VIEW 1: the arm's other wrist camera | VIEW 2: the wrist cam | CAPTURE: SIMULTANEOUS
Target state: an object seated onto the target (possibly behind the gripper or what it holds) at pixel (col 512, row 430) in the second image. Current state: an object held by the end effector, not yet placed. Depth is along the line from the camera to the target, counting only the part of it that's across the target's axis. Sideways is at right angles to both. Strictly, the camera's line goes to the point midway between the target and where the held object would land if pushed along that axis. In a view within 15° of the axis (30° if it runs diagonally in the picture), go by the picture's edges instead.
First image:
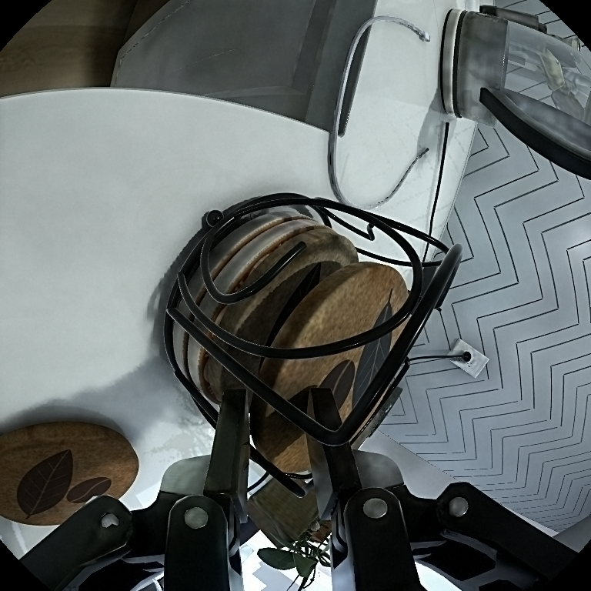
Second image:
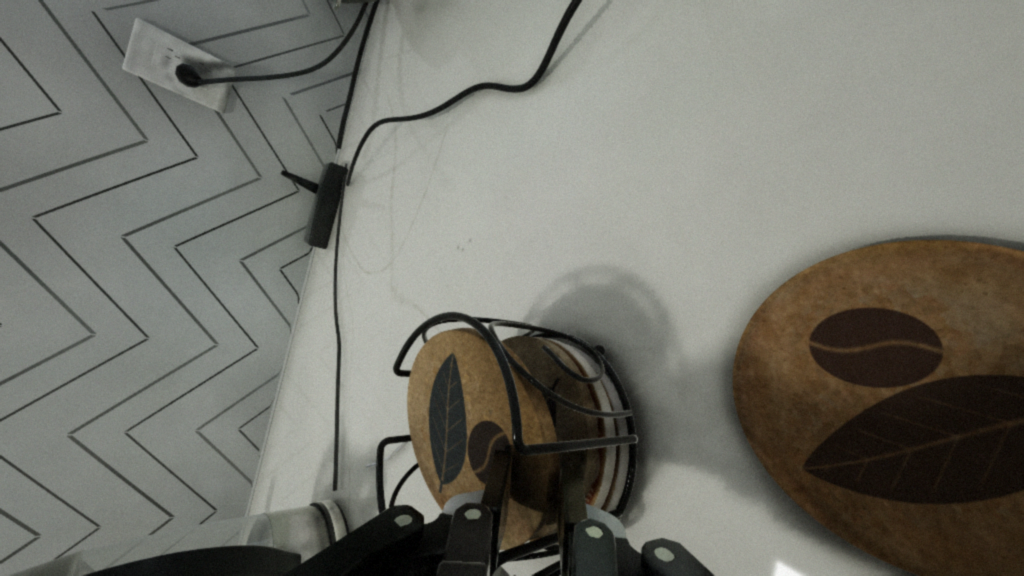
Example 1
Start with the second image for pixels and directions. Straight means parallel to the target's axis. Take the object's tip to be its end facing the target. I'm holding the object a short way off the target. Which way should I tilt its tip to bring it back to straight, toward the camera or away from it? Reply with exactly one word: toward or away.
toward
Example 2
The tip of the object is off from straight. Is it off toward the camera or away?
away
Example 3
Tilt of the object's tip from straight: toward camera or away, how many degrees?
Away, 2°
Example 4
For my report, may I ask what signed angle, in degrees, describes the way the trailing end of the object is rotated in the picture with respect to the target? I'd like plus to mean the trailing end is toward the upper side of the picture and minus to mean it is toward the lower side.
-16°
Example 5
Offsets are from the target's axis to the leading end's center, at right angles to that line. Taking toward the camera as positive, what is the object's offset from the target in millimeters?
4.3 mm
